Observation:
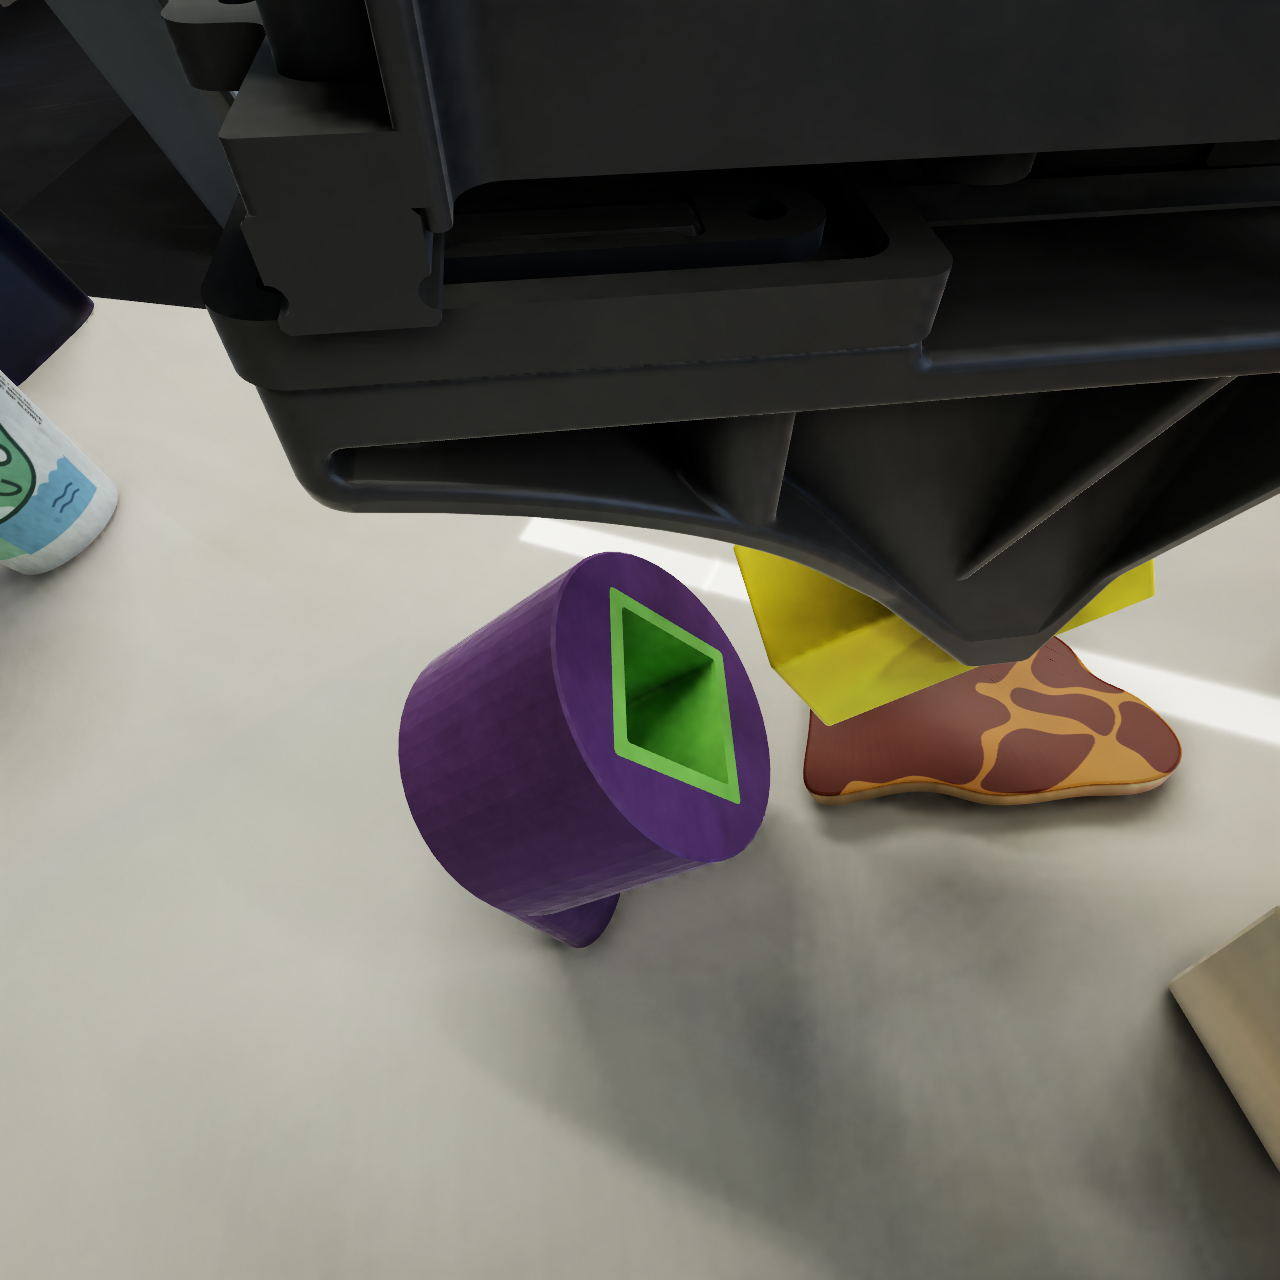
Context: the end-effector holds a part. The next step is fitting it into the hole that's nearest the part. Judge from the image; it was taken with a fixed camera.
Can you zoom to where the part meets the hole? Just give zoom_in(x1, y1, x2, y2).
zoom_in(540, 530, 890, 880)
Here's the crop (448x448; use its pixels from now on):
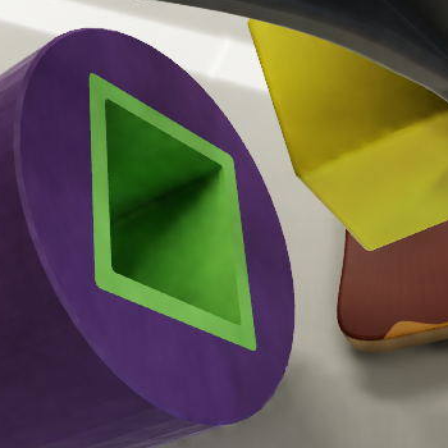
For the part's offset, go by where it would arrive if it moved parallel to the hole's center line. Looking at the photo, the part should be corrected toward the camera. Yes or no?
Yes
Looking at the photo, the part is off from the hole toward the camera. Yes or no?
No
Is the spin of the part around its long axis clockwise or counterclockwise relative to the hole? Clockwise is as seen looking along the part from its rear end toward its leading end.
counterclockwise
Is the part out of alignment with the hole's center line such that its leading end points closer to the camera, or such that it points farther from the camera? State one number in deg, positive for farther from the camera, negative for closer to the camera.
-14
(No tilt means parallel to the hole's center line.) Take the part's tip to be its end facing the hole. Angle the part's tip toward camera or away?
away
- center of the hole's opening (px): (173, 212)
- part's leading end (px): (306, 138)
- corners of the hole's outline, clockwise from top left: (104, 96), (223, 166), (241, 326), (111, 271)
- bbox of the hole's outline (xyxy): [104, 96, 241, 326]
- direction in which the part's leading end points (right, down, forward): [-0.84, 0.42, 0.34]
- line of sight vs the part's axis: 79 degrees
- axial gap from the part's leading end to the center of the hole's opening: 2.29 cm
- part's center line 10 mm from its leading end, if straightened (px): (363, 110)
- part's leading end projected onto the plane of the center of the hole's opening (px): (191, 194)
